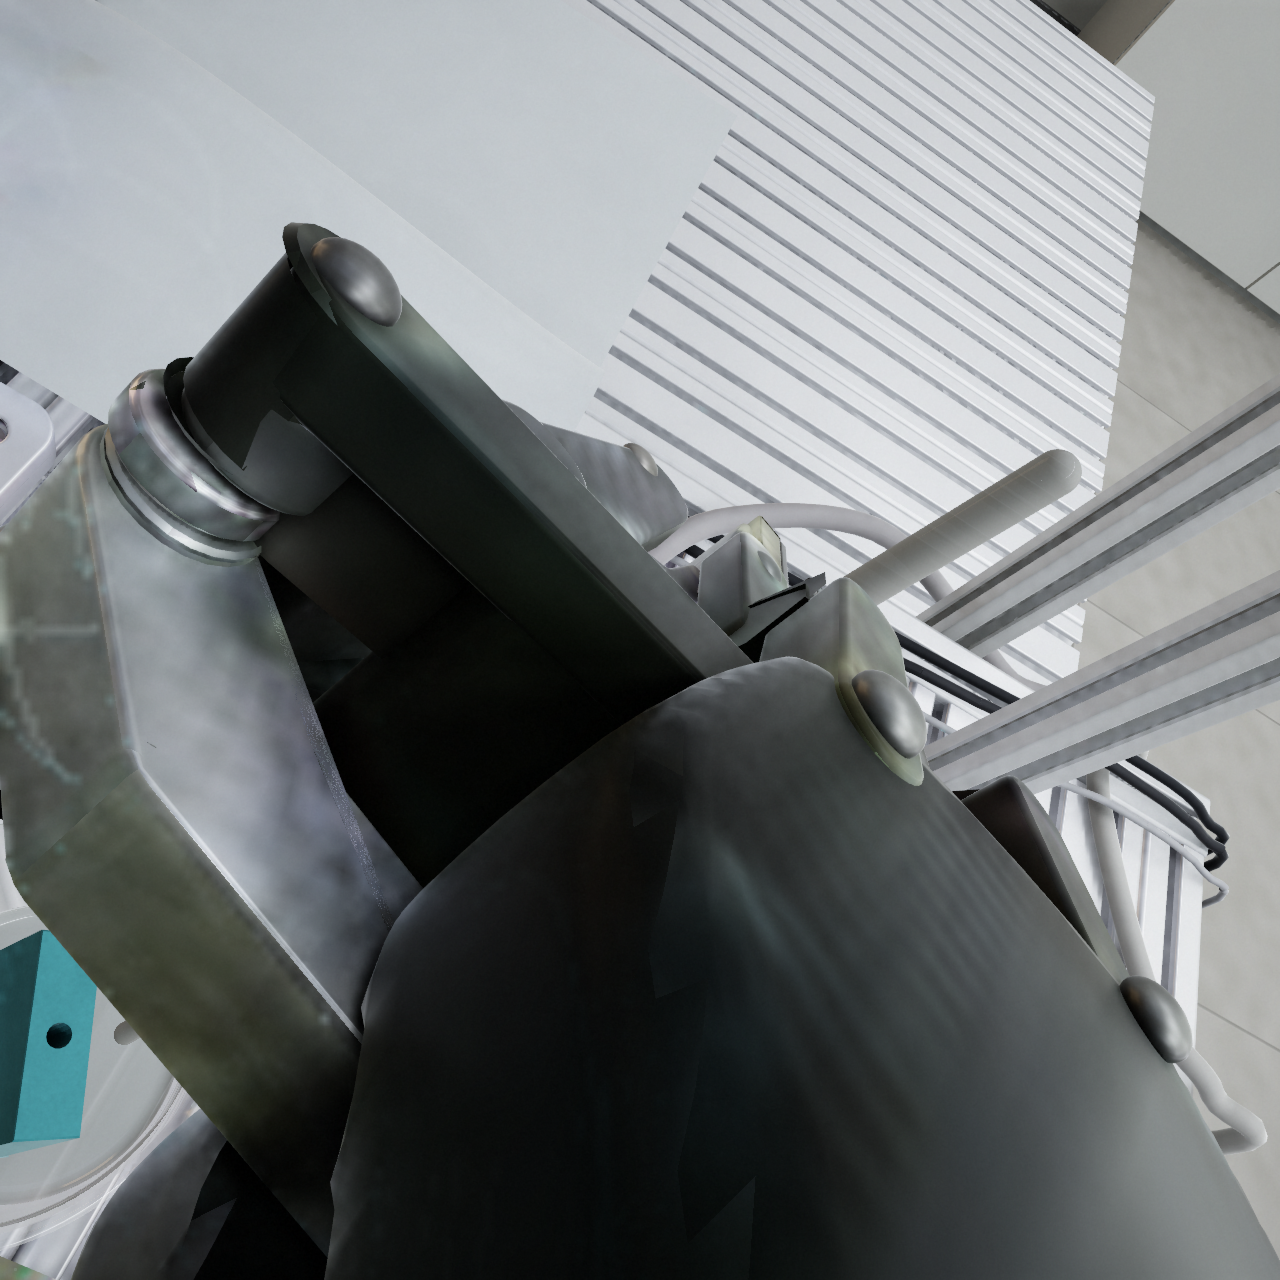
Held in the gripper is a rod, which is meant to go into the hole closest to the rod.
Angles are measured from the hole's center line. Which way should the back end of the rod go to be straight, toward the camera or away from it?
Away from the camera, by 1.7°.

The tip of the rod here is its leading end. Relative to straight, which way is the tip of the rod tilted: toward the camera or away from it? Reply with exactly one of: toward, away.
away

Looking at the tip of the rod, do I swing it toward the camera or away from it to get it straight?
Toward

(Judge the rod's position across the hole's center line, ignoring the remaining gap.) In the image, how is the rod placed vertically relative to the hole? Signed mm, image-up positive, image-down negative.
-5.1 mm

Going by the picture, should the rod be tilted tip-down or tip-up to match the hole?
tip-up

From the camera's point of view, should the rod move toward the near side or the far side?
Toward the near side.

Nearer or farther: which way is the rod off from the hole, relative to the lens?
Farther

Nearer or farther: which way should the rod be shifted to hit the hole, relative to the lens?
Nearer
